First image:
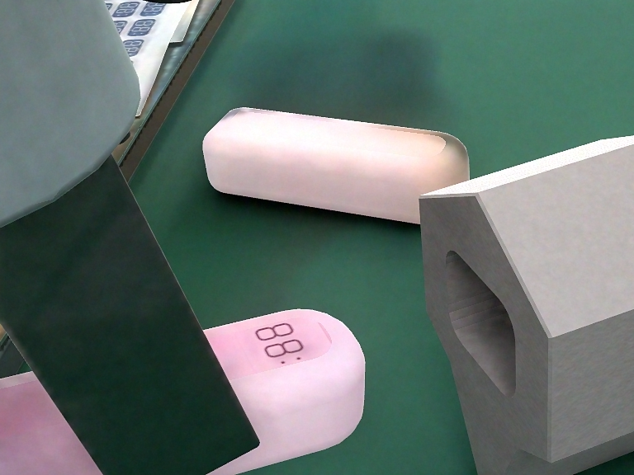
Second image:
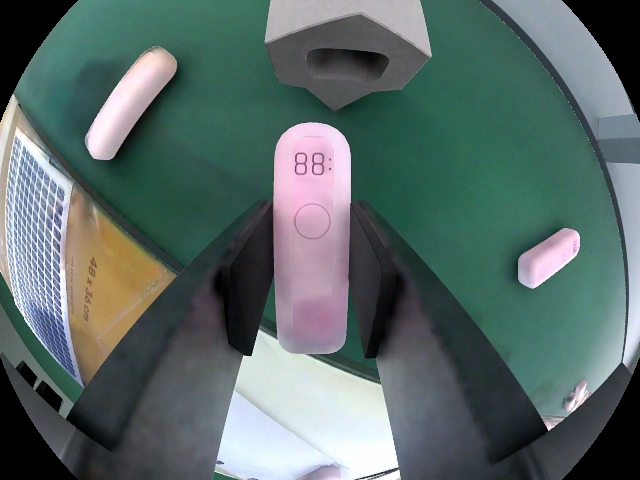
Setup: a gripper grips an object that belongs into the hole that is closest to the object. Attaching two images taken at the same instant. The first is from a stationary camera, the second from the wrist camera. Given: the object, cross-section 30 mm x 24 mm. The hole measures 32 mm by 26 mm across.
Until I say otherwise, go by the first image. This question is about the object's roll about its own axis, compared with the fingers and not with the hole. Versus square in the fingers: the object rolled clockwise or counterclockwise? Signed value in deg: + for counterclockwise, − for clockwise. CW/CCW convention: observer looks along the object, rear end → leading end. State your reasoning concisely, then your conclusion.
Across its leading end, its midline runs from x=356, y=396 to x=358, y=332
Square in the fingers, that would run from x=357, y=397 to x=357, y=331
So it's rolled about 2° clockwise
Answer: -2
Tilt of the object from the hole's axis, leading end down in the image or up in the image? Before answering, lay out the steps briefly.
Leading end at x=357, y=365
50 mm back along its center line: x=145, y=420
If it were straight, that would be at x=149, y=436
The difference has a component of 16.4 px up in the image
At about 4.6 px/mm, that's 16.4 / 4.6 = 3.6 mm
Its rear end leans asin(3.6 / 50) = 4° that way, so its leading end points down in the image
Answer: down
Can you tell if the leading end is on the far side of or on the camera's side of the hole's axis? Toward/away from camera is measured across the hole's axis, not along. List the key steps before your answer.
The first image: leading end at x=357, y=365, hole at x=479, y=322
The second image: leading end at x=312, y=128, hole at x=346, y=66
Let g be the gap along the axis, d the offset away from the first image's camera, and s the offset downward in the first image
s ≈ 0.1 mm
In the first image it looks 29.6 mm out along the axis: 0.94 g + 0.35 d = 29.6
In the second image it looks -14.2 mm across the axis (right is positive): -0.82 d + 0.57 s = -14.2
Solving: g = 25.0 mm, d = 17.4 mm
Answer: far side
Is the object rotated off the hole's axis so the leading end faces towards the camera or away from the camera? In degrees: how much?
4° away
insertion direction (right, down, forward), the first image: [0.93, -0.29, 0.25]
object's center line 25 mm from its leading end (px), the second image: x=312, y=185
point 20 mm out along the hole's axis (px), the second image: x=346, y=109
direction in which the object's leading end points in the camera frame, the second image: [0.01, -0.99, -0.11]
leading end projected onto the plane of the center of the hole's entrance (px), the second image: x=313, y=77
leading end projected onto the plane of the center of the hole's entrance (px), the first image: x=455, y=331
